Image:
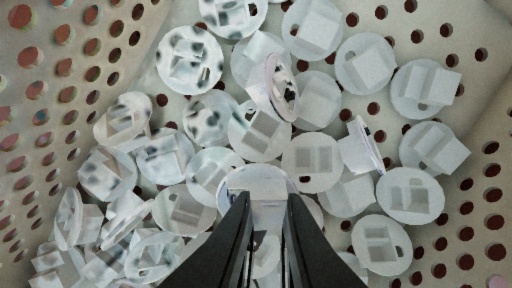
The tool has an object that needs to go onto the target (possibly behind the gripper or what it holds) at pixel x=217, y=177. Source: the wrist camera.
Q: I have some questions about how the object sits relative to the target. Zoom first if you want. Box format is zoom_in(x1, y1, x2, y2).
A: zoom_in(130, 38, 380, 288)
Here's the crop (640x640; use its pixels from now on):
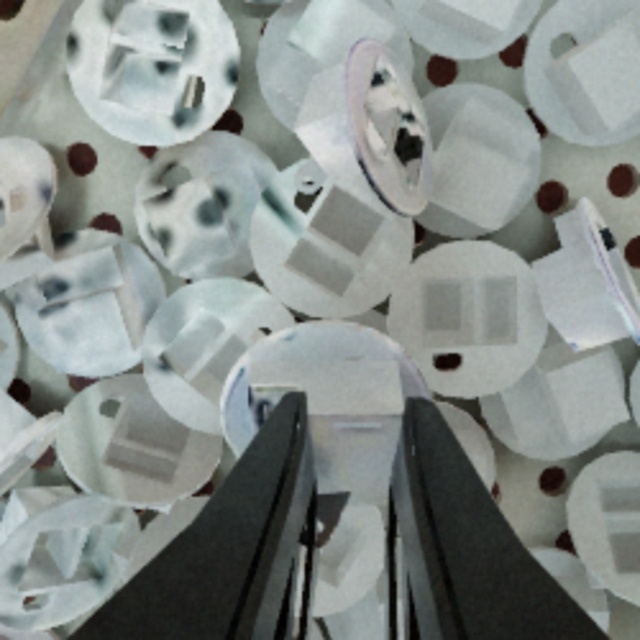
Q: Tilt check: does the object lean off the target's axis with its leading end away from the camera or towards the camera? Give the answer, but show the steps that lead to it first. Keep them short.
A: If it were straight, the object would be seen about 20° from end-on
It's seen about 36° from end-on
Its tail end leans 36 - 20 = 16° away from the camera, so its leading end points towards the camera
Answer: Towards
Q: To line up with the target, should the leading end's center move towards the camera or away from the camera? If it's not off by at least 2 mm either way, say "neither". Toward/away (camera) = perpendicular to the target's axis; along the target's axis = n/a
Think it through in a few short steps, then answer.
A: Leading end at [325, 405], target at [222, 357]
Gap along the axis ≈ 31.0 mm
Pushed straight on, it lands at [321, 355]
Its miss has a component of 19.4 px towards the camera
Scale that way ≈ 4.7 px/mm
Offset = 19.4 / 4.7 = 4.1 mm
Answer: Away
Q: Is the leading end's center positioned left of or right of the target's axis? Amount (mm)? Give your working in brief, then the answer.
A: Leading end at [325, 405], target at [222, 357]
Gap along the axis ≈ 31.0 mm
Pushed straight on, it lands at [321, 355]
Its miss has a component of 96.4 px right
Scale that way ≈ 4.84 px/mm
Offset = 96.4 / 4.84 = 19.9 mm
Answer: Right, 19.9 mm
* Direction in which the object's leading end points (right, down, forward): [-0.01, -0.42, 0.91]
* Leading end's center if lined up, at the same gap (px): [199, 409]
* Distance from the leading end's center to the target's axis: 20.3 mm
